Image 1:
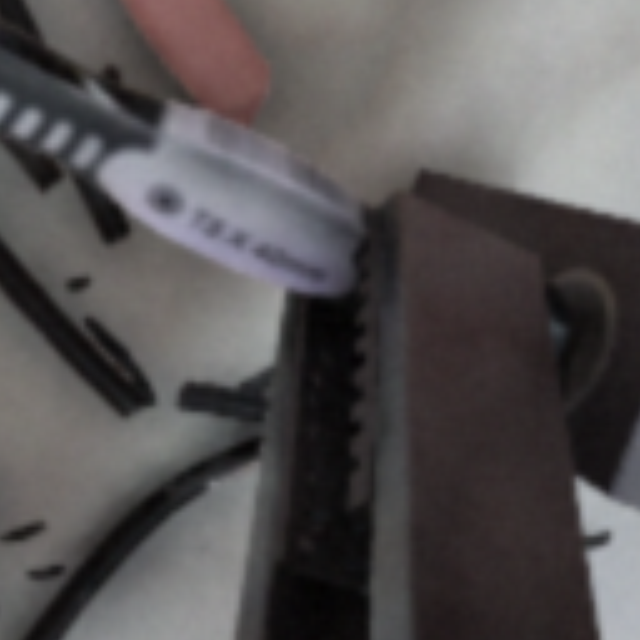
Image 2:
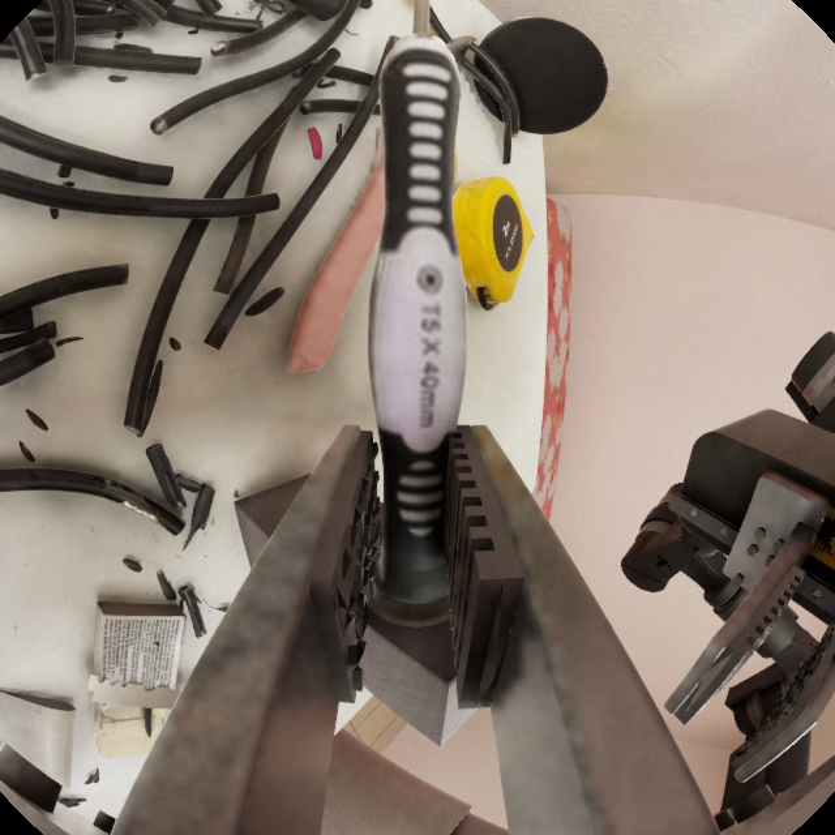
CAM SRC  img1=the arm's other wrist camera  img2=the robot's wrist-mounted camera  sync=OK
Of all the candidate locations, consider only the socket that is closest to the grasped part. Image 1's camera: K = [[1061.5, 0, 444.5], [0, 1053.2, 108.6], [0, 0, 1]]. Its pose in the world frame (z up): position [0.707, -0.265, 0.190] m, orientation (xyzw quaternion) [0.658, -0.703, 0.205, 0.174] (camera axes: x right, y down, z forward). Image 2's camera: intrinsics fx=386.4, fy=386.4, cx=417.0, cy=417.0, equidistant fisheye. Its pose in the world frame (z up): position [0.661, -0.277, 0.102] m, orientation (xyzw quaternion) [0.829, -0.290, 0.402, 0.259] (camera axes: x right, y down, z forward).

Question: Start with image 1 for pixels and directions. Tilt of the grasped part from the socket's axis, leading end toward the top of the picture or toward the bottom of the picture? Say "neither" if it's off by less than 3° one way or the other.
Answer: neither
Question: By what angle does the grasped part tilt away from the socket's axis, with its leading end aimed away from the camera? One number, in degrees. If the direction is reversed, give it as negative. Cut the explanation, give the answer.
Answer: -1
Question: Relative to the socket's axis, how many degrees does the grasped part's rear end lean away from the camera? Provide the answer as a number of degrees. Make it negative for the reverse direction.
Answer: 1
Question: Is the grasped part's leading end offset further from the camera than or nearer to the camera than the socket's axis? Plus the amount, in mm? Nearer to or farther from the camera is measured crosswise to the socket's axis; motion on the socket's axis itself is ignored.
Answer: nearer, 1.6 mm
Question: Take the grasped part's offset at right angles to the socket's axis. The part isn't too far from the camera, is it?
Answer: No, it isn't.
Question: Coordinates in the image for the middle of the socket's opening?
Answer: (558, 342)
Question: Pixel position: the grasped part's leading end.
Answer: (532, 344)
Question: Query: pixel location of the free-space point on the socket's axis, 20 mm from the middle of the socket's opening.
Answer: (450, 291)
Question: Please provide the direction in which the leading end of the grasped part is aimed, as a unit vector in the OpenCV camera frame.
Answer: [0.78, 0.46, 0.42]
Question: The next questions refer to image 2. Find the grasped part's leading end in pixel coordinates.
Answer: (415, 578)
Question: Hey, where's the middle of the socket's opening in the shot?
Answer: (416, 588)
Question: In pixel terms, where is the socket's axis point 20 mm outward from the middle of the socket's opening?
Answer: (416, 513)
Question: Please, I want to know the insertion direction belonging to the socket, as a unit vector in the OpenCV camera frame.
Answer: [-0.01, 0.95, 0.32]
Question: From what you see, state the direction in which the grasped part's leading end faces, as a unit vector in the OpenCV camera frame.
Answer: [-0.01, 0.95, 0.30]
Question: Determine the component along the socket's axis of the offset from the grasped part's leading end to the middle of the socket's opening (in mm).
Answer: 5.3 mm
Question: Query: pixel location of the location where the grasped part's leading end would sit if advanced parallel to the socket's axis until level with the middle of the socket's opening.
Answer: (415, 596)
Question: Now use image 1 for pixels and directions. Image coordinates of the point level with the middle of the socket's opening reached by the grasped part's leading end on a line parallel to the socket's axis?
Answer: (559, 357)
